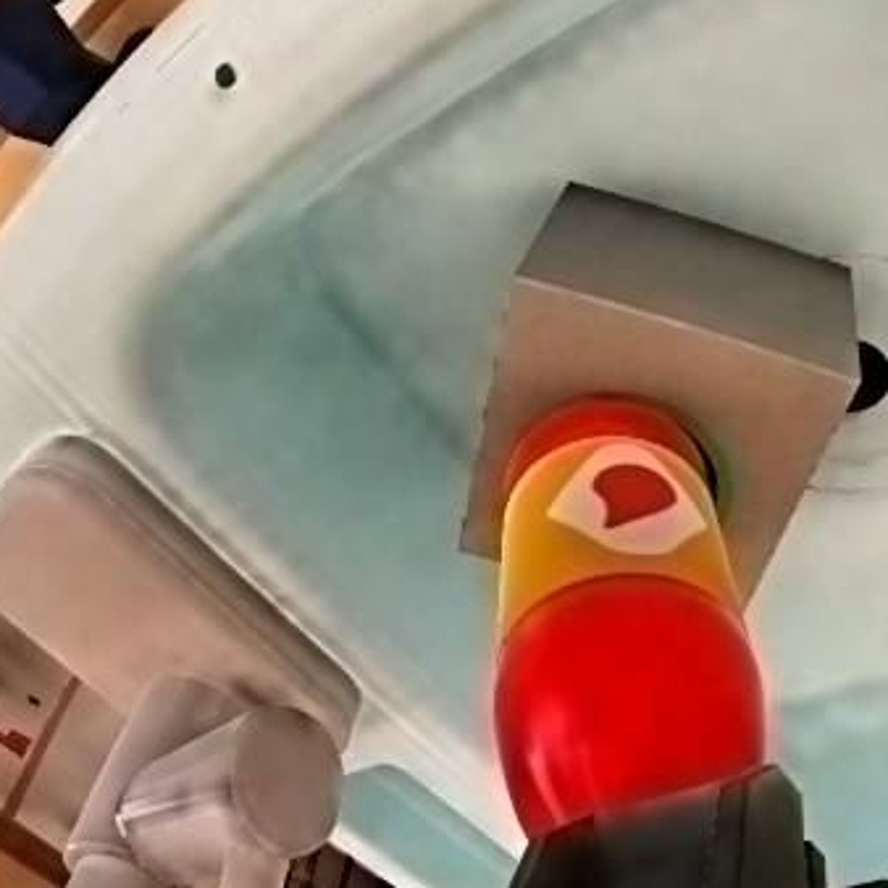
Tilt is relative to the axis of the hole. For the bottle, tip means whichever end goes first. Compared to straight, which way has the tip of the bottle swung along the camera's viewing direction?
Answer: Away from the camera
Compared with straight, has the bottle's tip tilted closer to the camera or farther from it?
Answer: Farther from the camera.
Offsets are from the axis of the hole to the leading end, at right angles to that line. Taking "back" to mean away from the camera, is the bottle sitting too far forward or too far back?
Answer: too far forward
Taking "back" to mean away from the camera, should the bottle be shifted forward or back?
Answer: back
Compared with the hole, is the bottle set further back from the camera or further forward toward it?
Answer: Further forward
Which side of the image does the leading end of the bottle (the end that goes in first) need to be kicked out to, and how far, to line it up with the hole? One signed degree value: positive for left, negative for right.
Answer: -9.9°
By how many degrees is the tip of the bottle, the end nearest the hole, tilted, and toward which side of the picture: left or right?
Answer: 9.9° to the left
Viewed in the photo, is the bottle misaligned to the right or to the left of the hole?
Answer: Left
